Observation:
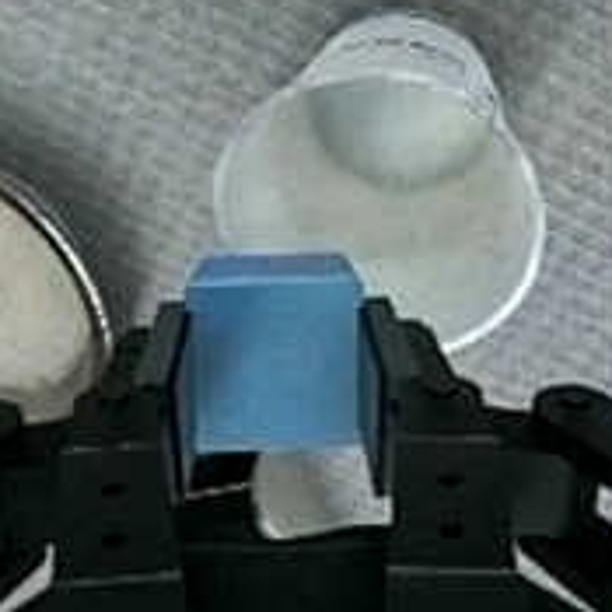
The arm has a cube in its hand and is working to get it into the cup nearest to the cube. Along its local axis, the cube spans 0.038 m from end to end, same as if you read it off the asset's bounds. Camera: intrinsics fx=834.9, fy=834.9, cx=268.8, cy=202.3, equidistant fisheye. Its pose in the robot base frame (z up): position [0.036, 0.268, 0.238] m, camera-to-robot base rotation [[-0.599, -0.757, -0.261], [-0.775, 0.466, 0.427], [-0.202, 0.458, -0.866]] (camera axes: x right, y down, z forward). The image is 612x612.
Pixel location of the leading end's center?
(274, 323)

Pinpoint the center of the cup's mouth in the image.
(375, 227)

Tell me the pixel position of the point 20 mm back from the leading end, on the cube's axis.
(275, 345)

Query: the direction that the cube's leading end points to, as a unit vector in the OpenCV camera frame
[0.00, -0.08, 1.00]

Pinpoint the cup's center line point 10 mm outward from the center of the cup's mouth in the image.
(371, 250)

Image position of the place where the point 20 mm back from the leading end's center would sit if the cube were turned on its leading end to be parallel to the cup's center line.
(255, 379)

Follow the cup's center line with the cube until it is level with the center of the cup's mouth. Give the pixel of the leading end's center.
(286, 289)

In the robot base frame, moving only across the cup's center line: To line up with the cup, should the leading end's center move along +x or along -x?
+x

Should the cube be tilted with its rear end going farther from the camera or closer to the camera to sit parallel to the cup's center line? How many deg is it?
25.5° farther

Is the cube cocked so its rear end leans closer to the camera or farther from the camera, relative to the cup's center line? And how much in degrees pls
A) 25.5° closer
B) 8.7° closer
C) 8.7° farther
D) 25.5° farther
A

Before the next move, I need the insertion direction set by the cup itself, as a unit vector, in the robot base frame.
[0.00, 0.00, -1.00]

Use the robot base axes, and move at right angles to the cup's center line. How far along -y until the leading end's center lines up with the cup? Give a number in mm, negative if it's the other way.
+27.9

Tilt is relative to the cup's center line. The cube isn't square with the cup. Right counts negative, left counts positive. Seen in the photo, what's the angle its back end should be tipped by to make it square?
6.3°

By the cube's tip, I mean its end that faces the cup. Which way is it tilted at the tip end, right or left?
left

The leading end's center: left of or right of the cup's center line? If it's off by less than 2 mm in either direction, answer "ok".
left

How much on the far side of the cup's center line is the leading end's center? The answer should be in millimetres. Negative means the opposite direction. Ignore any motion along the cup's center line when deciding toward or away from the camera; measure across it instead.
+22.8

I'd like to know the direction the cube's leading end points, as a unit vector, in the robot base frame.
[-0.20, 0.39, -0.90]
